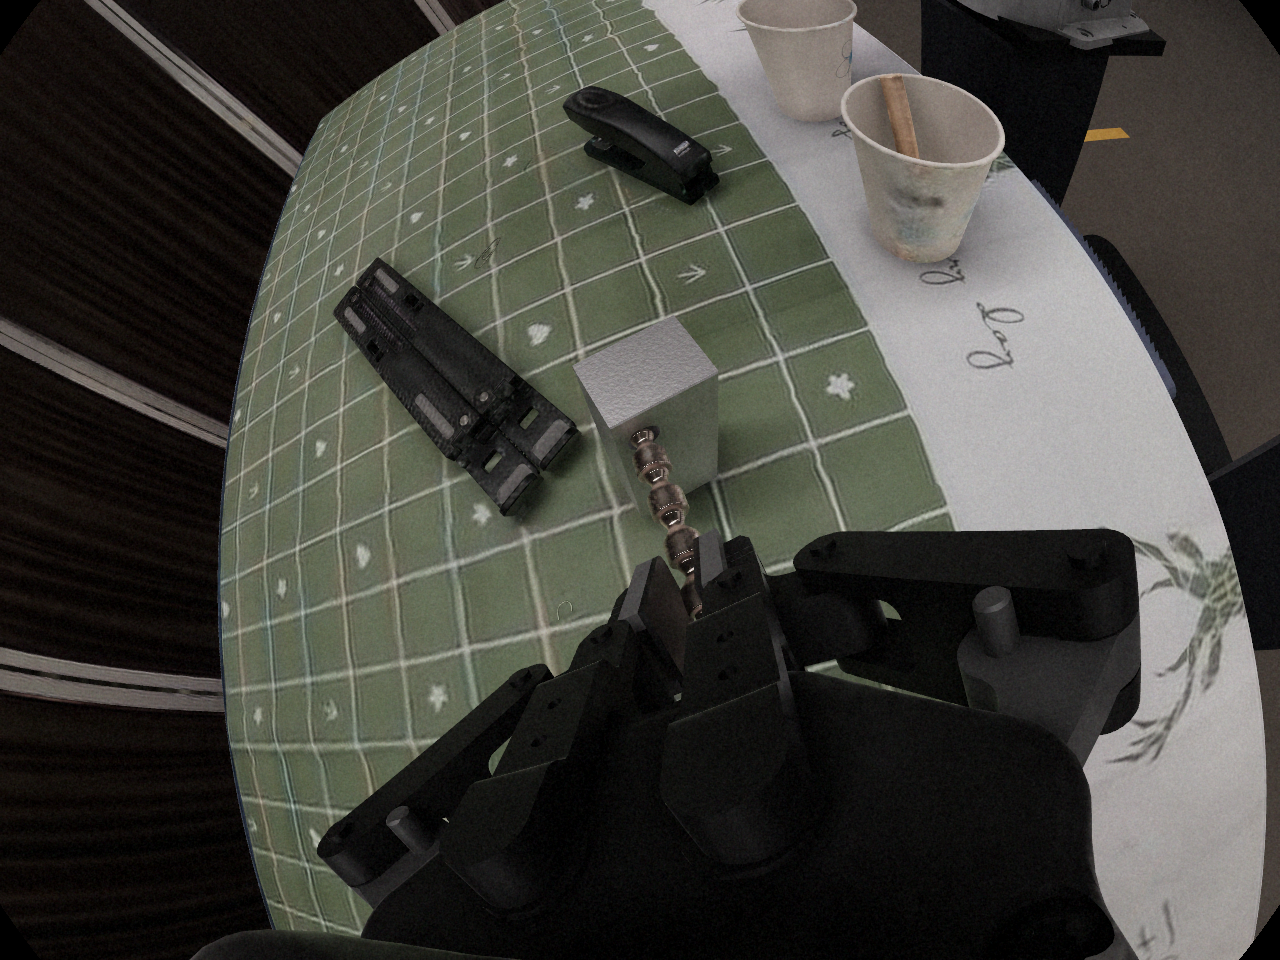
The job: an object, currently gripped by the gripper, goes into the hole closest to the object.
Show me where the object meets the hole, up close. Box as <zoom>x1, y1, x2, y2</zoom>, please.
<zoom>600, 380, 750, 530</zoom>
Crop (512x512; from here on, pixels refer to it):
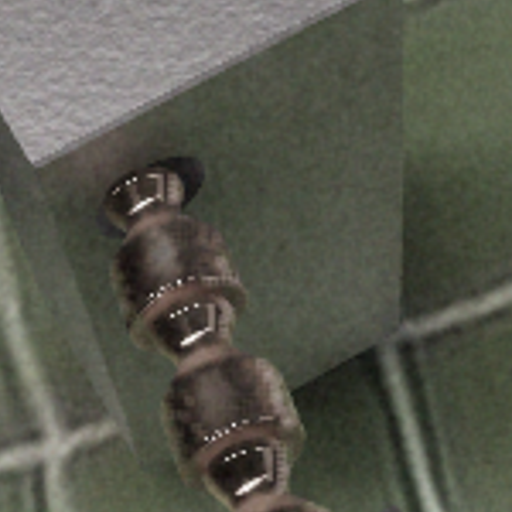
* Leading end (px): [141, 191]
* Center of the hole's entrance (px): [150, 197]
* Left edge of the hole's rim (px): [98, 231]
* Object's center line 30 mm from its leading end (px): [239, 445]
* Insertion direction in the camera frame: [-0.47, -0.78, 0.41]
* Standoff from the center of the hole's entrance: 1.3 mm
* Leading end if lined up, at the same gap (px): [157, 207]
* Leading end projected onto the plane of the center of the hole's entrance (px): [134, 181]
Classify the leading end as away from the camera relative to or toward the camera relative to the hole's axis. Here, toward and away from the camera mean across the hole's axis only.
Toward
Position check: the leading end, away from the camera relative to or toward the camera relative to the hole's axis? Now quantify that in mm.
Toward, 4.7 mm
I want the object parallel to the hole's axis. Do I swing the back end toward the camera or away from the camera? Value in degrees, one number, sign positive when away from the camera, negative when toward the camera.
10
